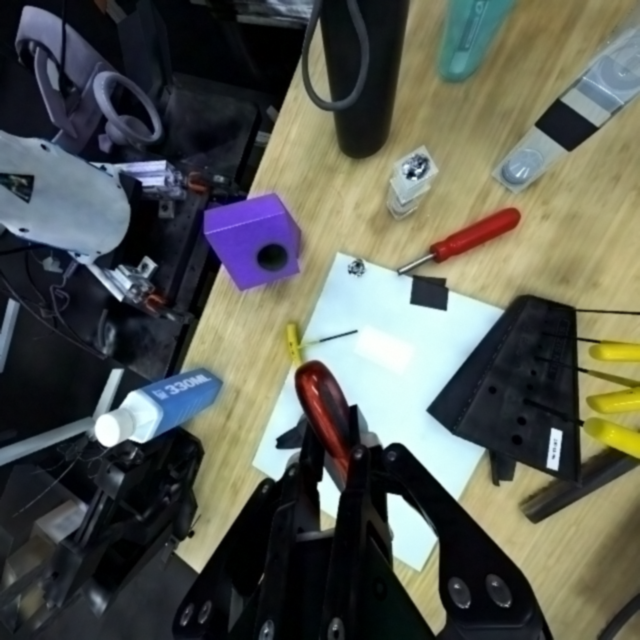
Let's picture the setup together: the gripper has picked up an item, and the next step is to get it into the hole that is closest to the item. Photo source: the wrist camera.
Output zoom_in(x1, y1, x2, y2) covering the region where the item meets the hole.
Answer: zoom_in(140, 190, 520, 570)
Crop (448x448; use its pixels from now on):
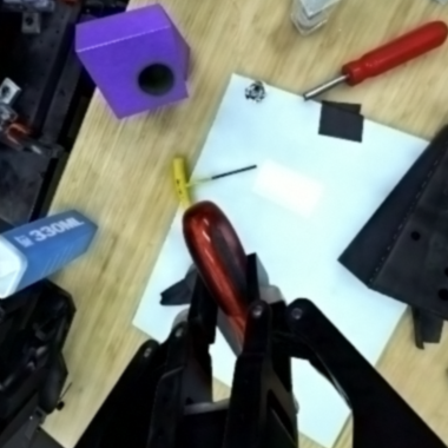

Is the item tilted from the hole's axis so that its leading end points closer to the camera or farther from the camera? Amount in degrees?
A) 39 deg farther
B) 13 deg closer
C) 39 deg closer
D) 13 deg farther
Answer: C

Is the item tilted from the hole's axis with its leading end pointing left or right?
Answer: left
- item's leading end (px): (195, 204)
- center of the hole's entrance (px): (156, 80)
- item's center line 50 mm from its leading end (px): (226, 271)
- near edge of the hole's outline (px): (151, 64)
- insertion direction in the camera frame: [-0.34, -0.75, 0.57]
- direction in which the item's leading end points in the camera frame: [-0.42, -0.91, -0.08]
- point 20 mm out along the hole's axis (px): (160, 92)
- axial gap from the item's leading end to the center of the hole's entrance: 142.2 mm
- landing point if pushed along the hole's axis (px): (154, 81)
